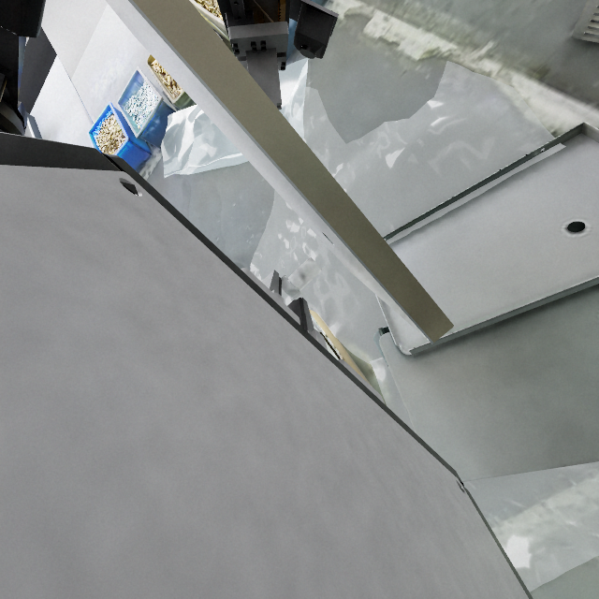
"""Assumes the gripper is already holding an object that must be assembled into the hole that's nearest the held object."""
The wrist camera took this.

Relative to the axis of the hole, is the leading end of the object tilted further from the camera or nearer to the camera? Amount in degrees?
2° further
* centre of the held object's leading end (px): (316, 263)
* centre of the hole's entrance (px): (328, 239)
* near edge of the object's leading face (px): (316, 263)
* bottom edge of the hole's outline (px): (335, 246)
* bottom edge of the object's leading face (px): (322, 269)
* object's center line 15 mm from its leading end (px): (298, 280)
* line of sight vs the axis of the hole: 87°
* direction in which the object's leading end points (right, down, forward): [0.72, -0.68, -0.12]
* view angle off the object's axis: 89°
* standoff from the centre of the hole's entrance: 15.0 mm
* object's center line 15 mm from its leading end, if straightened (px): (298, 280)
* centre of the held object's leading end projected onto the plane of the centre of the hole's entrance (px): (335, 245)
